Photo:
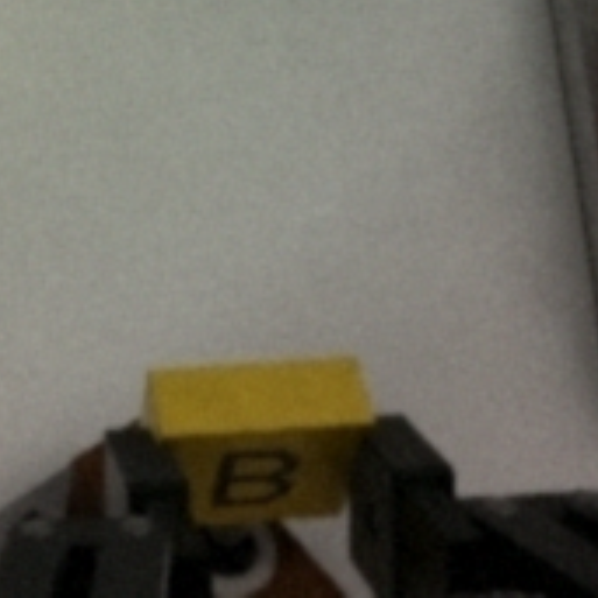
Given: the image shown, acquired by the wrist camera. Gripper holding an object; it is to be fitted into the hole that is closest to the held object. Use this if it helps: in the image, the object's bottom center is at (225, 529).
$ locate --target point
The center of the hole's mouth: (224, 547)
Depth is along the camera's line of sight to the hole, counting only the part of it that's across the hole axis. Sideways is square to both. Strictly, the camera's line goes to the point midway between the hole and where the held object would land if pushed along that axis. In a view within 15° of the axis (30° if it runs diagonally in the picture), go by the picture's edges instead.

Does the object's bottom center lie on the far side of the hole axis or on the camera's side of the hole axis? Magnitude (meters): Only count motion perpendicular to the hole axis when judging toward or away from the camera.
0.0018 m to the far side
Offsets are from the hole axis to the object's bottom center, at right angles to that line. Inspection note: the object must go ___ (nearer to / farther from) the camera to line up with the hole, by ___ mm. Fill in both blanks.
Nearer to, 1.8 mm
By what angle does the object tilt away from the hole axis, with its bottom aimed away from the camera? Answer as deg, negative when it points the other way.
4
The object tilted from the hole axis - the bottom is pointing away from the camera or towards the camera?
Away
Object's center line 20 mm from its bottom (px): (244, 456)
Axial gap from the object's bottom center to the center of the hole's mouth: 0.0014 m
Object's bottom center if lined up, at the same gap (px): (225, 541)
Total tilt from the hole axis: 4 degrees
